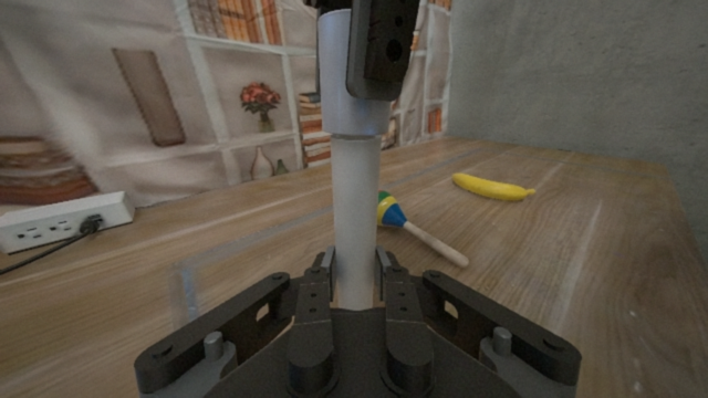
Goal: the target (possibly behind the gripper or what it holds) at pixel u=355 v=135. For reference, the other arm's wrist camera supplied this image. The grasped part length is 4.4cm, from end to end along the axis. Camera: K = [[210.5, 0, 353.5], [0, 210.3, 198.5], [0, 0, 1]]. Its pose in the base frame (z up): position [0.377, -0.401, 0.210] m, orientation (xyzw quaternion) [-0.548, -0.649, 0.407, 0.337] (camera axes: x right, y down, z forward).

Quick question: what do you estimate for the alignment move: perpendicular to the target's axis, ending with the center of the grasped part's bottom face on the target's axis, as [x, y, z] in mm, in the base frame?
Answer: [0.1, 0.2, 0.0]
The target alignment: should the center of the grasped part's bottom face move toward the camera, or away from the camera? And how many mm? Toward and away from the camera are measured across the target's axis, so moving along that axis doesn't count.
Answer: Can't tell exactly from this view: probably between 11 mm toward and 3 mm away. I'd look again from closer, or from another side.
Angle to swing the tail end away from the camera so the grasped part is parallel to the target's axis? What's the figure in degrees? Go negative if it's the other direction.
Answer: -1
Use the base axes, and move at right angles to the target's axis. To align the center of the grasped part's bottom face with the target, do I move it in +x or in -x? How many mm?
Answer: Hard to tell from this view: probably between 2 mm -x and 9 mm +x. A closer look or another angle would help.
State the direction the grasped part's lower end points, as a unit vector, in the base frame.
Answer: [0.01, -0.03, -1.00]
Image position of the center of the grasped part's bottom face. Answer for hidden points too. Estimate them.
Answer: (355, 130)
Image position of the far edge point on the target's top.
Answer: (355, 131)
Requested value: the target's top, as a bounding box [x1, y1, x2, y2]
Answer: [329, 131, 381, 140]
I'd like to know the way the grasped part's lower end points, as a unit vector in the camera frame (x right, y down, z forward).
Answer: [-0.02, 0.90, 0.43]
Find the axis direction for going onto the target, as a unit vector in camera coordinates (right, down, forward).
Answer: [0.01, 0.90, 0.44]
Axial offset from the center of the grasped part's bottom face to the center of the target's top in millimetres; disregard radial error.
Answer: 2 mm
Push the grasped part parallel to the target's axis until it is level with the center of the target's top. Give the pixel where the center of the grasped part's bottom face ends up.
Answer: (355, 135)
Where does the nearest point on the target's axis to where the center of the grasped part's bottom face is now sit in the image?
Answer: (355, 130)
